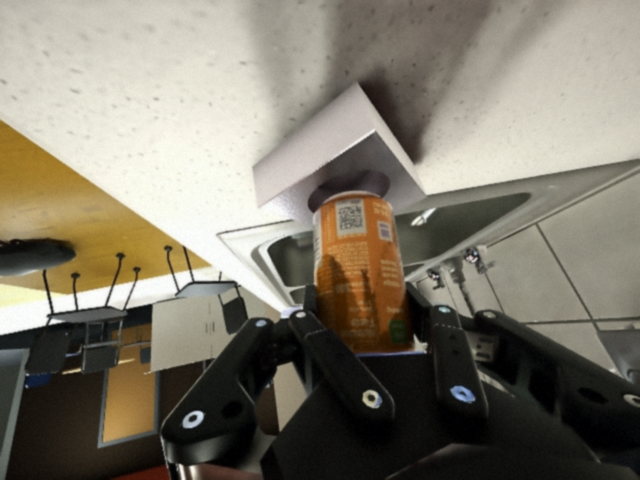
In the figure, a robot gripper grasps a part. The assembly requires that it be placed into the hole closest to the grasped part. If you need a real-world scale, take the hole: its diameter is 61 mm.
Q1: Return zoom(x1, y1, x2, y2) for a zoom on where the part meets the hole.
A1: zoom(230, 100, 520, 390)
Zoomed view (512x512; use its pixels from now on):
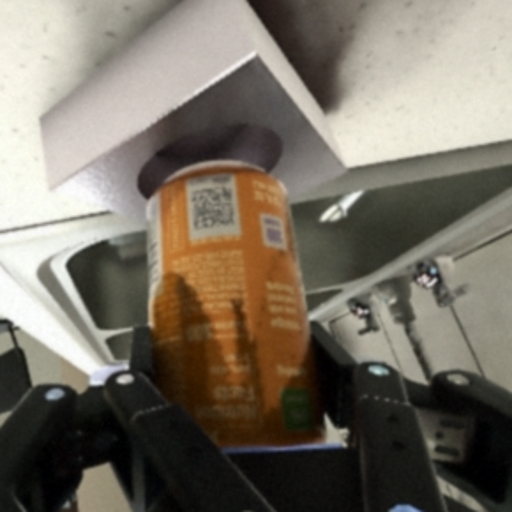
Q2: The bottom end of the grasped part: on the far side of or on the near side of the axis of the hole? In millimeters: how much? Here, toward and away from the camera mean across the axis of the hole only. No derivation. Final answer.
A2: Far side, 4.5 mm
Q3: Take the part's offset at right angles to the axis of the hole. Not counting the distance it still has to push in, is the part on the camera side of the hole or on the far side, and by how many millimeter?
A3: On the far side, 4.5 mm.
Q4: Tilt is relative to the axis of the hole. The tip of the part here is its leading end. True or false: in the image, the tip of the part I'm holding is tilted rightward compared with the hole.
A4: True
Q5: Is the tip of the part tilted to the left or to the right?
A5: The tip is tilted to the right.
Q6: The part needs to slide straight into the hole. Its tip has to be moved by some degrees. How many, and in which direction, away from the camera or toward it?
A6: 4 degrees, toward the camera.
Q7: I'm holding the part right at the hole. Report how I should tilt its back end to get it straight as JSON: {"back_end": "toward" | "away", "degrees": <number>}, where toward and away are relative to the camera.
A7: {"back_end": "away", "degrees": 4}
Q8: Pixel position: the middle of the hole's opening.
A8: (209, 171)
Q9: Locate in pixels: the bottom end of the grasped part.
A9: (214, 190)
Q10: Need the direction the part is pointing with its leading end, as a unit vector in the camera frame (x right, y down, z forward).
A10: [-0.03, -0.93, 0.37]
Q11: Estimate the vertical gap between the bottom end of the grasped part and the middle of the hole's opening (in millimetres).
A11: 6.8 mm
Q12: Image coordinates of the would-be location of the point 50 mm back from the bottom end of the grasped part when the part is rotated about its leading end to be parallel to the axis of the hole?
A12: (248, 305)
